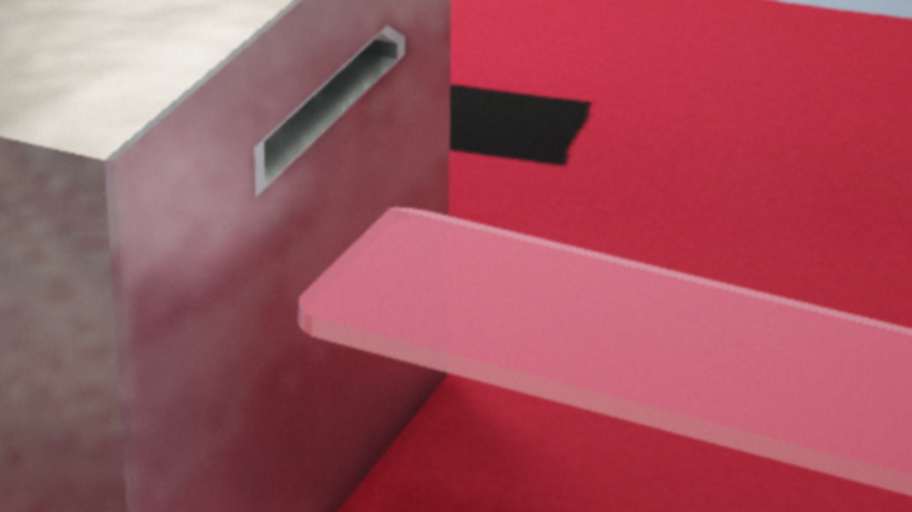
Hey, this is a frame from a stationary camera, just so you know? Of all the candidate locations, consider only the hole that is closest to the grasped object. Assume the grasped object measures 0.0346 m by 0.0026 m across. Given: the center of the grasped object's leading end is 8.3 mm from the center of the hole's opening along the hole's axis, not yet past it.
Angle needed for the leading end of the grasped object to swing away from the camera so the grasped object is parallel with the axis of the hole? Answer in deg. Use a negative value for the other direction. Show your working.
Leading end at [347, 258]
50 mm back along its center line: [739, 357]
If it were straight, that would be at [738, 350]
The difference has a component of 3.0 px further from the camera
At about 2.04 px/mm, that's 3.0 / 2.04 = 1.5 mm
Its back end leans asin(1.5 / 50) = 2° that way, so its leading end points nearer to the camera
Answer: 2
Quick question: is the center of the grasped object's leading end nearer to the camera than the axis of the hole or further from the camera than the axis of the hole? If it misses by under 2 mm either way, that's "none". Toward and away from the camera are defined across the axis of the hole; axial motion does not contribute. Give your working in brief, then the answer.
Leading end at [347, 258], hole at [334, 98]
Gap along the axis ≈ 8.3 mm
Pushed straight in, it lands at [286, 244]
Its miss has a component of 15.0 px nearer to the camera
Scale that way ≈ 3.2 px/mm
Offset = 15.0 / 3.2 = 4.7 mm
Answer: Nearer
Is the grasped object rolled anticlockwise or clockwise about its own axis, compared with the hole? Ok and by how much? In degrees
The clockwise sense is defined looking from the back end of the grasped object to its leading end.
Clockwise, 3°
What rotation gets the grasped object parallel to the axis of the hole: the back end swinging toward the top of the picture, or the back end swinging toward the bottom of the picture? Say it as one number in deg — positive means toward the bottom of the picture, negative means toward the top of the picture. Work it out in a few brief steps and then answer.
Leading end at [347, 258]
50 mm back along its center line: [739, 357]
If it were straight, that would be at [738, 350]
The difference has a component of 7.9 px toward the bottom of the picture
At about 8.65 px/mm, that's 7.9 / 8.65 = 0.9 mm
Its back end leans asin(0.9 / 50) = 1° that way, so its leading end points toward the top of the picture
Answer: -1
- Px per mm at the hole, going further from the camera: 3.2
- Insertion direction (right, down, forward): [-0.91, -0.20, 0.37]
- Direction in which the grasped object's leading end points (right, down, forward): [-0.91, -0.22, 0.35]
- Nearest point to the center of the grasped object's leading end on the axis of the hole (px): [394, 110]
